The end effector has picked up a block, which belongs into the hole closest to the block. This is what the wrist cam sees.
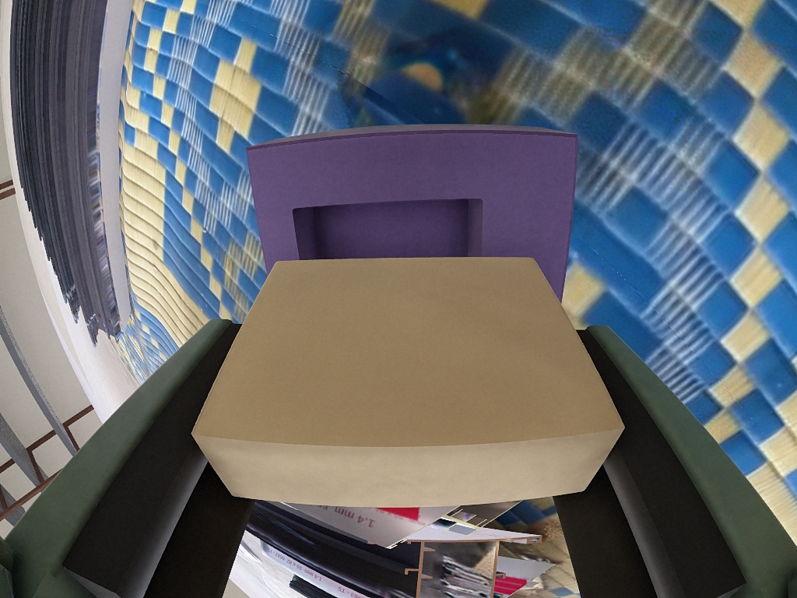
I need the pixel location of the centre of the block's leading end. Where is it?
(406, 358)

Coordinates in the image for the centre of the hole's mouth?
(391, 289)

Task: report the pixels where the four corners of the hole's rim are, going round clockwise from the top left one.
(291, 208), (483, 198), (475, 357), (318, 363)

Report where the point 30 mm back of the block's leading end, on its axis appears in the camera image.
(408, 484)

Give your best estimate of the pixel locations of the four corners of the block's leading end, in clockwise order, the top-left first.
(274, 261), (535, 257), (498, 423), (313, 426)

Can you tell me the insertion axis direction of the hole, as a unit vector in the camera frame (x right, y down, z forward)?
[0.01, -0.46, 0.89]

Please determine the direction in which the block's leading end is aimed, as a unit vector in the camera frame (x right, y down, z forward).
[0.00, -0.56, 0.83]

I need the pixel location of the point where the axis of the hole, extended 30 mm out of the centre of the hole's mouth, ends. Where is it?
(389, 349)

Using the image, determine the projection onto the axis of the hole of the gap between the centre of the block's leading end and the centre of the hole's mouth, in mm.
33.1 mm

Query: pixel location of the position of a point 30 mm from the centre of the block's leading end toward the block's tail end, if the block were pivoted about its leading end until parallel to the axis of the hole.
(408, 473)

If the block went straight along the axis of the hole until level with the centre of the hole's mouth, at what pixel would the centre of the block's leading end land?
(404, 289)

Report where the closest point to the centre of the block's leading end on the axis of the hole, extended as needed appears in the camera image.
(388, 357)

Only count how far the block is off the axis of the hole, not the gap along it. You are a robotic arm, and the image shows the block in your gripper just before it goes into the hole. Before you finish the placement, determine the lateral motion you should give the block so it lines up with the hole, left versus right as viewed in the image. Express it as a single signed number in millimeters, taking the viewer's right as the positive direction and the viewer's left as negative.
-3.7 mm

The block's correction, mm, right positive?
-3.7 mm

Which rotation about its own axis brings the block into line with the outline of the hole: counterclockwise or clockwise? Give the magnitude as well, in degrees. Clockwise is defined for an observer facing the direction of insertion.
Counterclockwise, 2 degrees

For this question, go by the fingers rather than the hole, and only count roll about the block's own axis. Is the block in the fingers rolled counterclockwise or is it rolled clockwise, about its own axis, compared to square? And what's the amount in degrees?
Counterclockwise, 1 degree

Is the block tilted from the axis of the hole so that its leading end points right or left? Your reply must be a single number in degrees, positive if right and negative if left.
0

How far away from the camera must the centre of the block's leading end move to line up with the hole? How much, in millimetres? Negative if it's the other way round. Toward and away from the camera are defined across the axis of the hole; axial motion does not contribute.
-0.1

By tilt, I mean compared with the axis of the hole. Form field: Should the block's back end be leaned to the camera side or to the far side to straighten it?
The back end should be leaned 6° to the camera side.

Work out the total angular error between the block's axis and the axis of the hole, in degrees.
6 degrees
